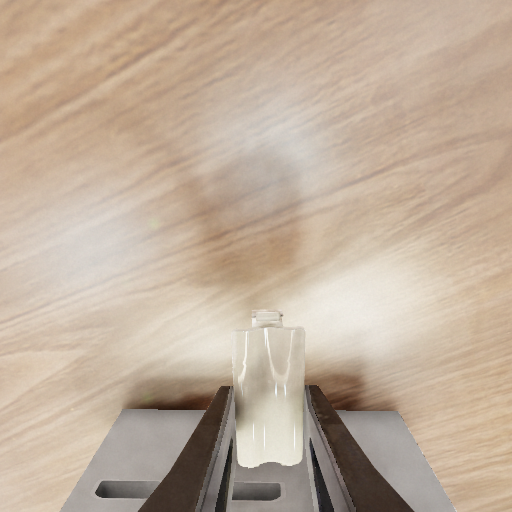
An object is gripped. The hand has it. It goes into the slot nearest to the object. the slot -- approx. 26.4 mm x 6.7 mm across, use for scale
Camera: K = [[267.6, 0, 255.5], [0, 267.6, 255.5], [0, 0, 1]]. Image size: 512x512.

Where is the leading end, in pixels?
(270, 464)
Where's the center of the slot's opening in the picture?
(249, 491)
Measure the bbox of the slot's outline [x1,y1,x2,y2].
[217, 482, 281, 500]
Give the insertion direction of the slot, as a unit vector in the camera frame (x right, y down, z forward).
[0.02, 0.96, 0.27]
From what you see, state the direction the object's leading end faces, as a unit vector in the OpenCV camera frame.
[0.02, 0.97, 0.26]
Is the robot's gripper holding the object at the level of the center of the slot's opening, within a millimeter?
no
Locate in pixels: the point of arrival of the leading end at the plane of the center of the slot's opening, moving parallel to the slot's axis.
(270, 510)
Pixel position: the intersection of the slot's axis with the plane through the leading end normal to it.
(247, 446)
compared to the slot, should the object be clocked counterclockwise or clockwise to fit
clockwise
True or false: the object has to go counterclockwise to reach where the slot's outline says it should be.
False.
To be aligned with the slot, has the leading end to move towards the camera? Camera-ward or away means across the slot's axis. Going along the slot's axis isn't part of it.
no
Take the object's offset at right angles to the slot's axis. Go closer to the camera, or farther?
Farther.
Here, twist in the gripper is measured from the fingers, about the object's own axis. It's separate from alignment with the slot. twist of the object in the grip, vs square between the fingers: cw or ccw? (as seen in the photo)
ccw
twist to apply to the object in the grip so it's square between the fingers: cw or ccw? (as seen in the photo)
cw
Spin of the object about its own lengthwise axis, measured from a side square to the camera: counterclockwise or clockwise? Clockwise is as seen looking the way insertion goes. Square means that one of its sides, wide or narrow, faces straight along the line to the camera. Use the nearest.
counterclockwise
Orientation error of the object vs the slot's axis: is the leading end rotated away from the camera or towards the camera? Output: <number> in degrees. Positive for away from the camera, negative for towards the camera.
-1
